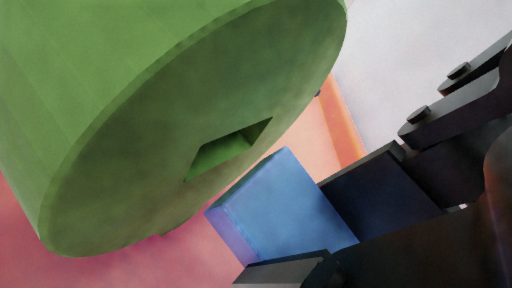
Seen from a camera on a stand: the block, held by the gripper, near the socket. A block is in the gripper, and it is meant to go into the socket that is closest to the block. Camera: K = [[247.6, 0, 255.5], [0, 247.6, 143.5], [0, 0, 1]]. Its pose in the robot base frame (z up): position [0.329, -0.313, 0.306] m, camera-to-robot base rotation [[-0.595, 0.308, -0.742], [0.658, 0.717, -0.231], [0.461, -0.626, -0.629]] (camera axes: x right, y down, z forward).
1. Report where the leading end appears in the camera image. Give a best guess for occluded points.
(245, 176)

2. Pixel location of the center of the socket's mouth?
(231, 146)

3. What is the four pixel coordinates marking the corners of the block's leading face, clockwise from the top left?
(199, 213), (262, 158), (288, 143), (220, 203)

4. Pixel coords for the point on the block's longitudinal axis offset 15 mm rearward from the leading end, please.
(276, 217)

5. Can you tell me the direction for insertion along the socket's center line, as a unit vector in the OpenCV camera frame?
[-0.66, -0.72, 0.23]

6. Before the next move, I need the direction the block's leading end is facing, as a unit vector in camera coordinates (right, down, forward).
[-0.60, -0.80, -0.02]

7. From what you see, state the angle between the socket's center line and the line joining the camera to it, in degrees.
73°

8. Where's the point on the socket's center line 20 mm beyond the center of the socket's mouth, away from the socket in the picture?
(276, 197)

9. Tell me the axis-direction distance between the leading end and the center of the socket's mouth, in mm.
9.5 mm

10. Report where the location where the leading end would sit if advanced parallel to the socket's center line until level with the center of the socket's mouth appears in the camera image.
(225, 153)

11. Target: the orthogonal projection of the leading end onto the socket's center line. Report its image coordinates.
(252, 170)

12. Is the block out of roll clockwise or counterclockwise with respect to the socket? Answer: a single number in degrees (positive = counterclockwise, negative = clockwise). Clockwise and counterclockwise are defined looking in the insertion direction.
11

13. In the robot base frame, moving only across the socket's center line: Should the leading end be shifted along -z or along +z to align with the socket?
+z

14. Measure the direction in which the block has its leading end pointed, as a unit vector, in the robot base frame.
[0.13, -0.96, 0.23]

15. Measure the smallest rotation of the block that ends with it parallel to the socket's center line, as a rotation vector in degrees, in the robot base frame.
[13, 0, -7]

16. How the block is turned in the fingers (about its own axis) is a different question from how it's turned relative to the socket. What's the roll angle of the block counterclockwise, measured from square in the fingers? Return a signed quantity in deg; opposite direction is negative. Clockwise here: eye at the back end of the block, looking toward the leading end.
-2

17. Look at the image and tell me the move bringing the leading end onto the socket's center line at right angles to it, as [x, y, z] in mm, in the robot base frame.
[-1.5, 0.0, 2.2]

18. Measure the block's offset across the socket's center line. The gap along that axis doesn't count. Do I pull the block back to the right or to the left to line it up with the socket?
right

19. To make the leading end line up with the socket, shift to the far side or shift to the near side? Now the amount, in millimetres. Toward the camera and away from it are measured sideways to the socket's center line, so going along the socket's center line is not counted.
near side, 0.5 mm

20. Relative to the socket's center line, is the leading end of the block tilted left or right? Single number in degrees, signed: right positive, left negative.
4

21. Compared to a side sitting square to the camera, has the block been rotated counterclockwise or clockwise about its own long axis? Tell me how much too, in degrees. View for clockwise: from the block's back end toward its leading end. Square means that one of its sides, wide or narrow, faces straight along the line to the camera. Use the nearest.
clockwise, 32°

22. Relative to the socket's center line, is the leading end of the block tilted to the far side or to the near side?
near side

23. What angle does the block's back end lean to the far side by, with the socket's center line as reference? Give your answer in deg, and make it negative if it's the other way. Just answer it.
15
